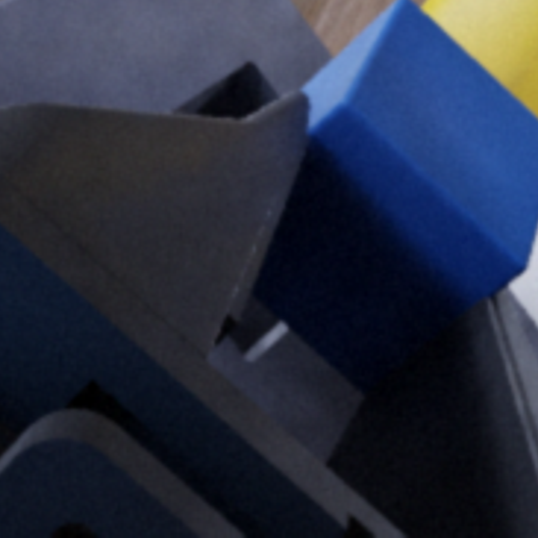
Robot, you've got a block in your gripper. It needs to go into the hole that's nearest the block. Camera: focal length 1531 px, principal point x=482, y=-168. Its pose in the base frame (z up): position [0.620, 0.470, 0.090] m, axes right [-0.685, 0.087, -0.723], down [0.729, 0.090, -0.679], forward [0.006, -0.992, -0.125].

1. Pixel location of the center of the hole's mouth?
x=250, y=201
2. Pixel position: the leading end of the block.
x=313, y=252
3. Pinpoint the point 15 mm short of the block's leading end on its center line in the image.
x=399, y=177
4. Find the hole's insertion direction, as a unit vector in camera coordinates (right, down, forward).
[-0.62, 0.57, 0.54]
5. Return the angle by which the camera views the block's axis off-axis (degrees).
54
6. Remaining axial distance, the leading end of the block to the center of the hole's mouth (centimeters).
0.55 cm
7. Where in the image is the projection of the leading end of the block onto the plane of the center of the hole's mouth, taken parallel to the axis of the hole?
x=286, y=271
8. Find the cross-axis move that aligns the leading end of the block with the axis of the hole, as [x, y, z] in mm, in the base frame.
[-2.4, -3.7, 8.1]
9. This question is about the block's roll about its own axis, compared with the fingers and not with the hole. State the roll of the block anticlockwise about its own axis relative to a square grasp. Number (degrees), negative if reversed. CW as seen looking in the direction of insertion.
0
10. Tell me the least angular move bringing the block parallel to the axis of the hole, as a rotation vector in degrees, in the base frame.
[0, 0, -11]
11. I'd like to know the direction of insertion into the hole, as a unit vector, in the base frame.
[0.84, -0.54, 0.00]
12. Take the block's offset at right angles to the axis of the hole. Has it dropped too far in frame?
Yes
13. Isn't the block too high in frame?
No
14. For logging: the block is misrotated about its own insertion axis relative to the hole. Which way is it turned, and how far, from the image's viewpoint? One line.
counterclockwise 14 degrees
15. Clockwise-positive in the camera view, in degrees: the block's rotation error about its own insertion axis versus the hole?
-14°
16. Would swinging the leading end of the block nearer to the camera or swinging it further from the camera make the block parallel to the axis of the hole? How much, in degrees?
11° further
